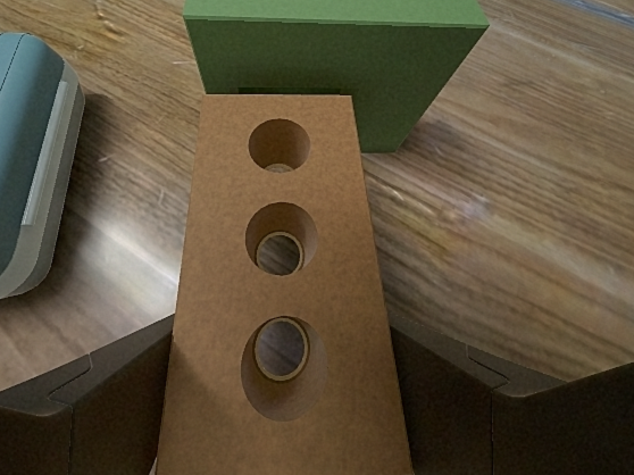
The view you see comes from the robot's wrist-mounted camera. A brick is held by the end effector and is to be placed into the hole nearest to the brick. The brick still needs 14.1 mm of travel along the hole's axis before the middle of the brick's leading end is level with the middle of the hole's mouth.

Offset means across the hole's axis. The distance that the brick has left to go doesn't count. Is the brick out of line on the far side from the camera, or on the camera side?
On the camera side, 14.8 mm.
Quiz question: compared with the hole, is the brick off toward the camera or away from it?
Toward it
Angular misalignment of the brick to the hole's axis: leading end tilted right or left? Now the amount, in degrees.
0 deg
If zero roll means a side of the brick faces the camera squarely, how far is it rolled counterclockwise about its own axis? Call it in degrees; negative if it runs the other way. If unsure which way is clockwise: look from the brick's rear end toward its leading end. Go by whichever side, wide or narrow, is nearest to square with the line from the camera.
-1
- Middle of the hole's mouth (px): [292, 114]
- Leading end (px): [277, 121]
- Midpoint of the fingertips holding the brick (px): [276, 326]
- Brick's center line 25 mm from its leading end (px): [279, 179]
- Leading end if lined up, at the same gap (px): [294, 139]
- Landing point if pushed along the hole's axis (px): [277, 93]
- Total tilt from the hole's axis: 1 deg
